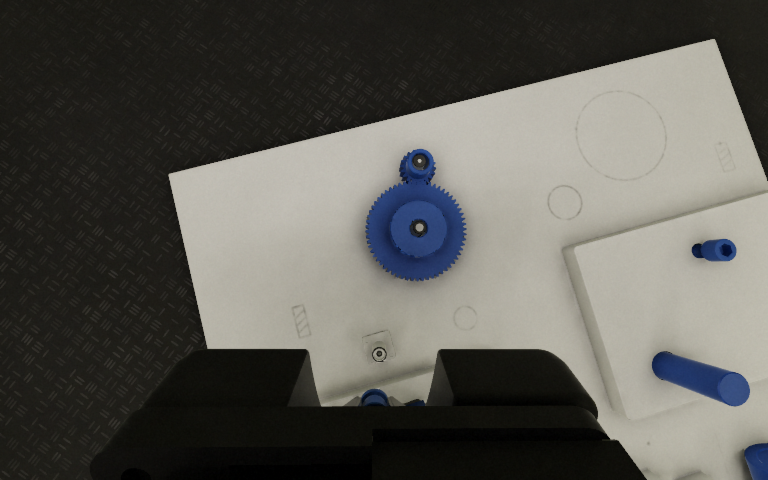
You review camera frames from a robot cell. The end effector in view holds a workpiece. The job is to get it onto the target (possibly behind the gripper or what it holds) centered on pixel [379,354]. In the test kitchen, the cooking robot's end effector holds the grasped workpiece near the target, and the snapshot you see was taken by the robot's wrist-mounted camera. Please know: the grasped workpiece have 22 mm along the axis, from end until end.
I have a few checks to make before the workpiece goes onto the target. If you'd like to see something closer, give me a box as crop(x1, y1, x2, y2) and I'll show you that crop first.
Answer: crop(280, 300, 430, 450)
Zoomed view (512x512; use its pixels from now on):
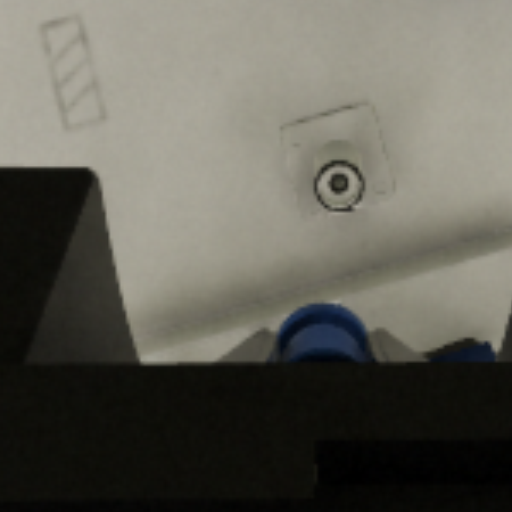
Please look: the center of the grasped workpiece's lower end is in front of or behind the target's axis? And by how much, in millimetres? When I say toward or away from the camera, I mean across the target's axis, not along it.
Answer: 17.3 mm behind
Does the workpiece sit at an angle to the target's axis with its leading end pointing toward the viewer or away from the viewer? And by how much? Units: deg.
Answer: Hard to tell from this view: probably between 5° toward and 27° away. I'd look again from closer, or from another side.
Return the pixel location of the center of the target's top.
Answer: (339, 186)
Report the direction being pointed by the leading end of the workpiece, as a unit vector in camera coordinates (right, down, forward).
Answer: [-0.03, 0.10, 0.99]
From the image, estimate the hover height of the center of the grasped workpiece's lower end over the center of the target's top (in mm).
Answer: 21.9
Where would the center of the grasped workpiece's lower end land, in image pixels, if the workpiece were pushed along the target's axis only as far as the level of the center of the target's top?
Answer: (321, 295)
